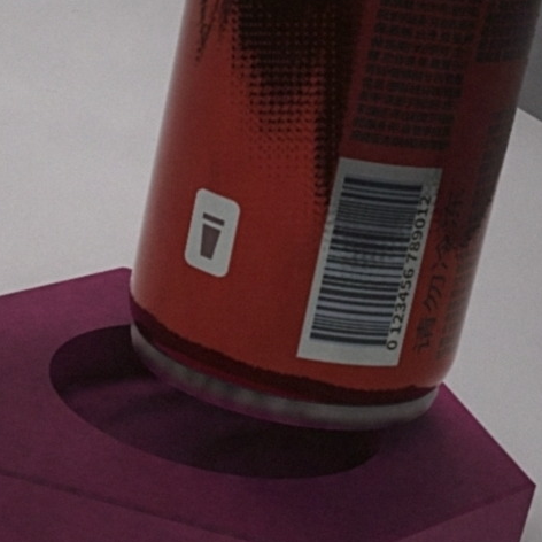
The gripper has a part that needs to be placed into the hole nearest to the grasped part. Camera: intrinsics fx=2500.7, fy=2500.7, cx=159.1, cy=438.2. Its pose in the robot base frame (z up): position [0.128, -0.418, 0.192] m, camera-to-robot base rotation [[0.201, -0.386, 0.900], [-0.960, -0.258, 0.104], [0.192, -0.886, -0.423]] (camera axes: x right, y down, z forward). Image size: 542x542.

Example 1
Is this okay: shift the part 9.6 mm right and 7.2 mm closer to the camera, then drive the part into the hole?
Not yet. That move goes the wrong way. Swing the part's top 4.4° closer to the camera, pivoting on its lower end. Shift the part 9.6 mm left and 7.2 mm closer to the camera. Then push it straight in.

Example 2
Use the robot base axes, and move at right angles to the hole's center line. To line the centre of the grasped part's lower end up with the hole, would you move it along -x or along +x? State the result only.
-x

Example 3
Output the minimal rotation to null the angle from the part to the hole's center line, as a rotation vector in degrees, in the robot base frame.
[1, -4, 0]

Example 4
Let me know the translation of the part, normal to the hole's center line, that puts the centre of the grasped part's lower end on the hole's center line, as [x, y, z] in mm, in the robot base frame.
[-7.9, 9.0, 0.0]
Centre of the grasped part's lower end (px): (281, 372)
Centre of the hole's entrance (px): (217, 397)
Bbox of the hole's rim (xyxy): [49, 323, 384, 479]
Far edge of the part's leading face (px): (290, 326)
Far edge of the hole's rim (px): (234, 333)
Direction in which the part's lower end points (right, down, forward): [-0.18, 0.92, 0.35]
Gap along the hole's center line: 4.1 mm
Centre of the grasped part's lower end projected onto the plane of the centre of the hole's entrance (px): (276, 393)
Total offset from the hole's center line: 12.0 mm
